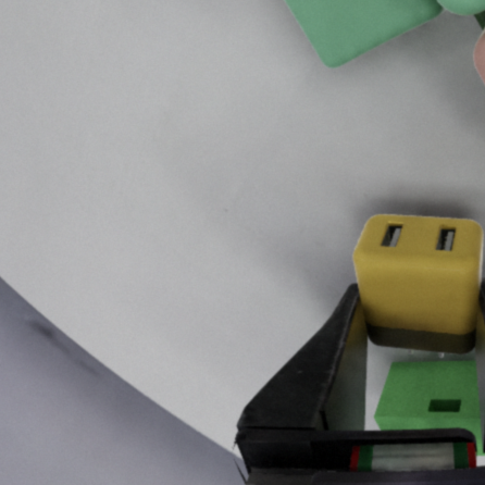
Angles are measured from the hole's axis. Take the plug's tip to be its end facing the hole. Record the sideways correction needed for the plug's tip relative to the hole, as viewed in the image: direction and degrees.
Right, 9°
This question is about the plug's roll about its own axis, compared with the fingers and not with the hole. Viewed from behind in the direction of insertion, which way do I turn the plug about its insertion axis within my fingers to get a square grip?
Anticlockwise
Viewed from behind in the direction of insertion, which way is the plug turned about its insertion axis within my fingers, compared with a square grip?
Clockwise
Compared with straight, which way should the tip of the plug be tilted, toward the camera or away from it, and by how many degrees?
Toward the camera, 9°
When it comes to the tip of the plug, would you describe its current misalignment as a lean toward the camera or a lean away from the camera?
Away
